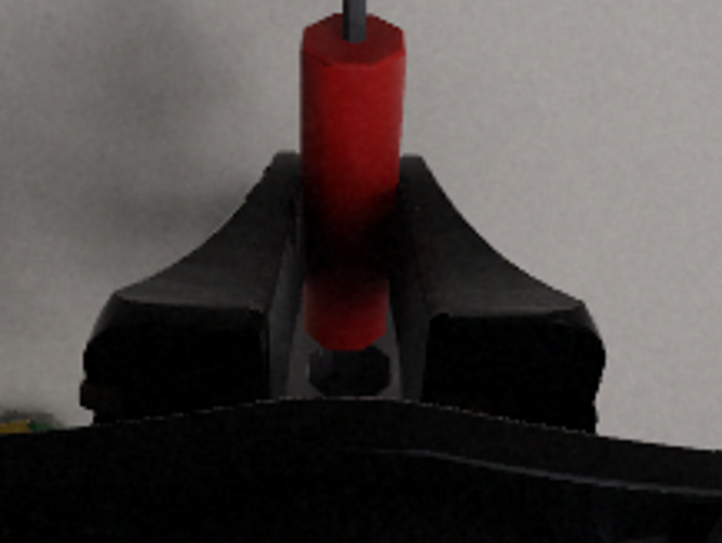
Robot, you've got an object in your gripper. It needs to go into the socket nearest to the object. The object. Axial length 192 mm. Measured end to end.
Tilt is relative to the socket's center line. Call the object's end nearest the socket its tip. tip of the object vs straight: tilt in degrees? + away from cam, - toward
+1.6°
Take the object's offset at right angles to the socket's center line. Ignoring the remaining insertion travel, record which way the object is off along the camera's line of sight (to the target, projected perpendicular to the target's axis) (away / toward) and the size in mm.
Toward, 2.7 mm
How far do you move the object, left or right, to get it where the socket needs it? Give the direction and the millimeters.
1.9 mm right
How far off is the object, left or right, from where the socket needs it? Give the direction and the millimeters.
1.9 mm left
